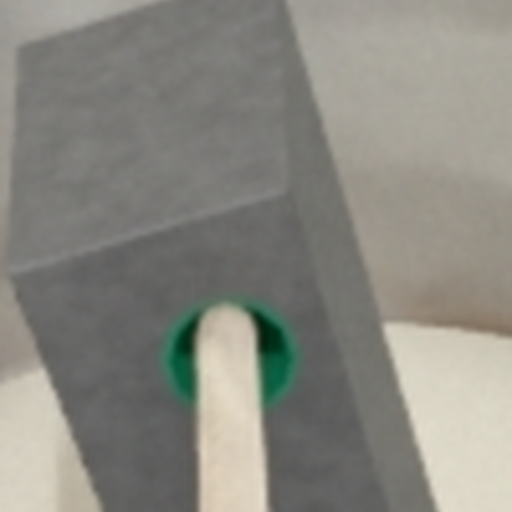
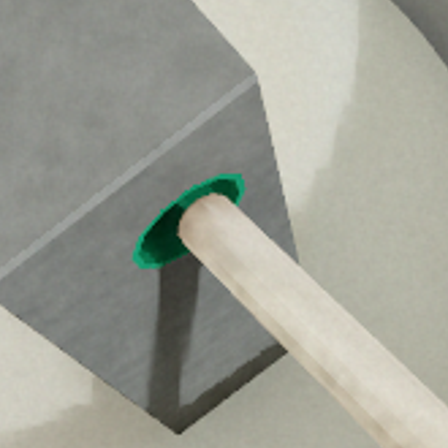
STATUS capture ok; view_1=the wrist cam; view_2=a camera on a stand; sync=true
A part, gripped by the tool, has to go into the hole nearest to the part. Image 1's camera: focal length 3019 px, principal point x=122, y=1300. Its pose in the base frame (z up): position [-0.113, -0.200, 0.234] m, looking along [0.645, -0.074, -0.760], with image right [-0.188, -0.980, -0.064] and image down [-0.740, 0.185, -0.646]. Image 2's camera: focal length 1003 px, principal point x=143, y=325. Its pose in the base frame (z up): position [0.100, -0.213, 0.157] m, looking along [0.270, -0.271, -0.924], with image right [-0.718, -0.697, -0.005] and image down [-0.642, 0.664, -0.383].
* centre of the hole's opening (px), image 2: x=189, y=222
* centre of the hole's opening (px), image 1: x=230, y=359
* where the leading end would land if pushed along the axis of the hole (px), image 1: x=226, y=320
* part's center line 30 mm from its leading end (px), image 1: x=229, y=443
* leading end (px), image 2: x=200, y=215
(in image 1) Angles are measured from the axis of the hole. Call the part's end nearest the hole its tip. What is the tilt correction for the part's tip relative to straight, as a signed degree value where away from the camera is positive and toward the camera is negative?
-15°
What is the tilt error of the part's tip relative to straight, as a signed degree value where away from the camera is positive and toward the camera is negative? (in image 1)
+15°
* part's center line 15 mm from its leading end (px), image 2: x=316, y=330
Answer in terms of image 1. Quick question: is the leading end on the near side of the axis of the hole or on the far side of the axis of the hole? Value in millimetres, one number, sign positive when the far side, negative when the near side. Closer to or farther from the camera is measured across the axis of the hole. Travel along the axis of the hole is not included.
-4.0
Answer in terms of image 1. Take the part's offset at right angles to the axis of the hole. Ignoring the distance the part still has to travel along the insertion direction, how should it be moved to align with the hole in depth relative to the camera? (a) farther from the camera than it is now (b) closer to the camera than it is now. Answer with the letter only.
a
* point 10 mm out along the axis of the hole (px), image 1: x=232, y=422
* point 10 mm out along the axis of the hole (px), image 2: x=258, y=308
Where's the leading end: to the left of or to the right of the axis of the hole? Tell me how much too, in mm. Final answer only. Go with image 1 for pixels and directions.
left, 0.3 mm
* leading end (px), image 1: x=226, y=330
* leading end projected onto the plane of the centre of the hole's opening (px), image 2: x=188, y=201
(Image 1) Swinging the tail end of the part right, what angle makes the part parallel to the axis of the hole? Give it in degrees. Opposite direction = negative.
0
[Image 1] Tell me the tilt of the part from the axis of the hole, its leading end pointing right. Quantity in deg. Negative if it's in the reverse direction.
0
